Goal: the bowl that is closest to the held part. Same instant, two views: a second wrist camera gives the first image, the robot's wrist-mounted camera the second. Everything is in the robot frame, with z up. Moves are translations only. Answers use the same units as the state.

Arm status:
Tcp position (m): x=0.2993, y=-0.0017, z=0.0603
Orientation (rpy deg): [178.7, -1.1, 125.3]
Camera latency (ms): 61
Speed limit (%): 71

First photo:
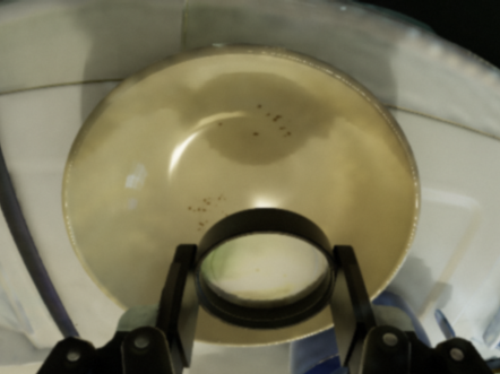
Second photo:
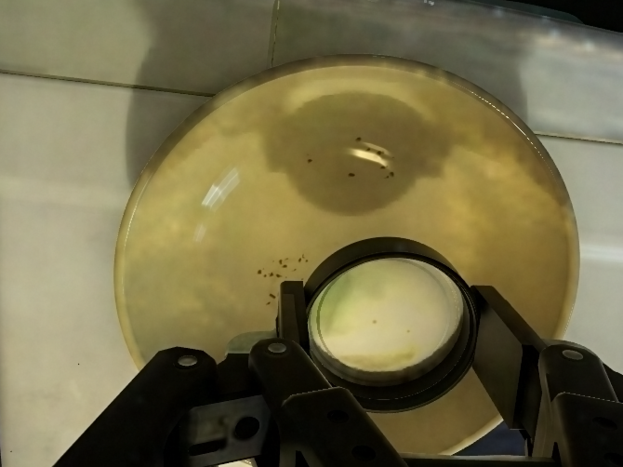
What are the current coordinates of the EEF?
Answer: x=0.2993, y=-0.0017, z=0.0603
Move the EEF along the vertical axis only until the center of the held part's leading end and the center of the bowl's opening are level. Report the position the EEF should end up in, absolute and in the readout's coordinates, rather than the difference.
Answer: x=0.2993, y=-0.0017, z=0.0498
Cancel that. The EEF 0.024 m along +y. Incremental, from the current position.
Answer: x=0.0000, y=0.0240, z=0.0000
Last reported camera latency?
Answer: 61 ms
